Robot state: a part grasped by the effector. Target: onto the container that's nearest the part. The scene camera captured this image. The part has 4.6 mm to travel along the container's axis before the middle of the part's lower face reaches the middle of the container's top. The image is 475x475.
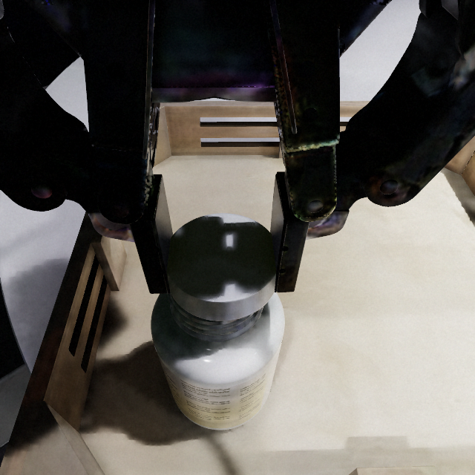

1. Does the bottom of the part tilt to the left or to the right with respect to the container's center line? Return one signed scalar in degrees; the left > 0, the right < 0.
0
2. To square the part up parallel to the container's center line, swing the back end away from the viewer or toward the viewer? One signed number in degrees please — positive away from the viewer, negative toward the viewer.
-1
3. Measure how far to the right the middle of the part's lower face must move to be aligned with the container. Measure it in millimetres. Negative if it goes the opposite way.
-2.3
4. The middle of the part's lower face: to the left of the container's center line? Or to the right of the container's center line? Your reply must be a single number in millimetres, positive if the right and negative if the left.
2.3
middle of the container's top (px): (216, 281)
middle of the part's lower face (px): (222, 272)
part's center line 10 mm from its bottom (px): (222, 255)
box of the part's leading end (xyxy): [167, 232, 277, 321]
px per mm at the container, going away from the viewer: 2.2
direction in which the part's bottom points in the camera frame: [-0.01, 0.67, 0.74]
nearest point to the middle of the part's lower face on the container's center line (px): (216, 273)
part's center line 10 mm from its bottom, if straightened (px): (222, 255)
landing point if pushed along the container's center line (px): (223, 280)
